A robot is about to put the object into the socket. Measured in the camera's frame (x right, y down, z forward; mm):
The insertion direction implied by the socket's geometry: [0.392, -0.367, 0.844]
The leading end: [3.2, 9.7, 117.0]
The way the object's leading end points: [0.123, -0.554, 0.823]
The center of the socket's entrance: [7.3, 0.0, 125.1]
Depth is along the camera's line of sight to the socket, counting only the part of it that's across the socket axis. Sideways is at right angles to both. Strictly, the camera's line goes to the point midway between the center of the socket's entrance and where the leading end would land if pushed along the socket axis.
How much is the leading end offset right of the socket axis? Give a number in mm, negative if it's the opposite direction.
3.8
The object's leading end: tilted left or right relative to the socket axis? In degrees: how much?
Left, 19°
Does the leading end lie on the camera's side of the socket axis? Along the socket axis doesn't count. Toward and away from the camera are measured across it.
No
